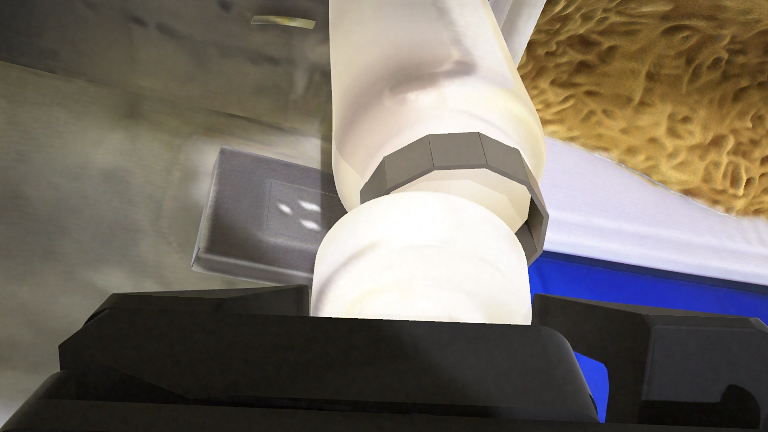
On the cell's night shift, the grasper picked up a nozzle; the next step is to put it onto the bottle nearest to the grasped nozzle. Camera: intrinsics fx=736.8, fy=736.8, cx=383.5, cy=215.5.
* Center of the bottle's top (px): [454, 239]
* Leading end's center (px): [420, 275]
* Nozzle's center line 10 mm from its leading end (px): [420, 305]
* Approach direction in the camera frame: [-0.06, -0.66, 0.75]
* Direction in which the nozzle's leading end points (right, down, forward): [0.04, -0.67, 0.75]
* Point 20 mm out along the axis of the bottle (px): [465, 295]
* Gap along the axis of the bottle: 12 mm
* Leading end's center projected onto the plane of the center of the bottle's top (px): [416, 243]
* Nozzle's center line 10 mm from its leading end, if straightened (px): [425, 304]
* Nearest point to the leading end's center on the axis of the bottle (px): [460, 270]

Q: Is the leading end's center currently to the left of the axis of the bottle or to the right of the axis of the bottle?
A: Left

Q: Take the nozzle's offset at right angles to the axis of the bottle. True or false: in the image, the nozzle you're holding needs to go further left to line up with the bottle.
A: False

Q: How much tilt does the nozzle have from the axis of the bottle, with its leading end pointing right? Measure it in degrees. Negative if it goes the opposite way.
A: 6
